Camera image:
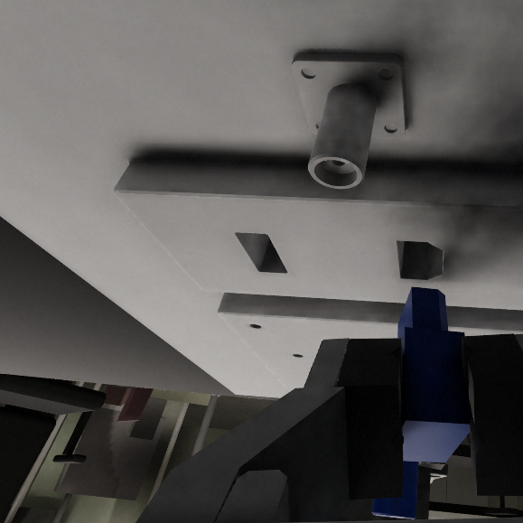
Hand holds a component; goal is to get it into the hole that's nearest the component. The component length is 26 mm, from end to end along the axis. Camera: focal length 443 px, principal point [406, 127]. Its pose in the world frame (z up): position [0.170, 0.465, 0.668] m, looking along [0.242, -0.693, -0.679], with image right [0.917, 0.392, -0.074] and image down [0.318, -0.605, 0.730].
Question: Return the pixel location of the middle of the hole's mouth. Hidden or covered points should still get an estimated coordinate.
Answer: [420, 262]
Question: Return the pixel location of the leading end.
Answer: [421, 308]
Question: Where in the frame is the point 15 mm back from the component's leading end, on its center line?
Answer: [424, 377]
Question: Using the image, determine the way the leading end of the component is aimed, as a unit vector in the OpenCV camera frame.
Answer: [-0.01, -0.62, 0.79]
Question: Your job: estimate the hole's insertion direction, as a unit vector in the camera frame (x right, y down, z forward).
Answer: [0.07, -0.73, 0.68]
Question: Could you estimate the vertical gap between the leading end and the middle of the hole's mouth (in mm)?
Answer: 7.5
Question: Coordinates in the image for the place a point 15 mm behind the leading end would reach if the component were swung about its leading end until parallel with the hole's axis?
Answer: [417, 381]
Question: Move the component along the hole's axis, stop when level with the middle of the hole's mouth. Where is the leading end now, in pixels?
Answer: [423, 276]
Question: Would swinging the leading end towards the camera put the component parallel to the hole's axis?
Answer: Yes
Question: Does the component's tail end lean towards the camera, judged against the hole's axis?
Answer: Yes
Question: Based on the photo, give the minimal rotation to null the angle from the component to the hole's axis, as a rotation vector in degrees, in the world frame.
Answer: [10, -1, 0]
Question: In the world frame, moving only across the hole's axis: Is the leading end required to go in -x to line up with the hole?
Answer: Yes
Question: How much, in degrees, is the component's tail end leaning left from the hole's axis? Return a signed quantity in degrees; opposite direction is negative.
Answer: -5
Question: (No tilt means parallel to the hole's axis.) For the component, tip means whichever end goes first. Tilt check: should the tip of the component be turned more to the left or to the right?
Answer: right
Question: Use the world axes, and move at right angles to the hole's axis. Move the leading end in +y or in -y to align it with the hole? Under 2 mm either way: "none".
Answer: +y
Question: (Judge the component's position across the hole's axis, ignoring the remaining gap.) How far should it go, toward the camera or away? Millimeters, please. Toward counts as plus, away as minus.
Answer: +7.5 mm
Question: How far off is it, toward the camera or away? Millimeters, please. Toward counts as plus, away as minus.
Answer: -7.5 mm
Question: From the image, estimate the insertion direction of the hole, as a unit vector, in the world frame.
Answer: [0.00, 0.00, -1.00]
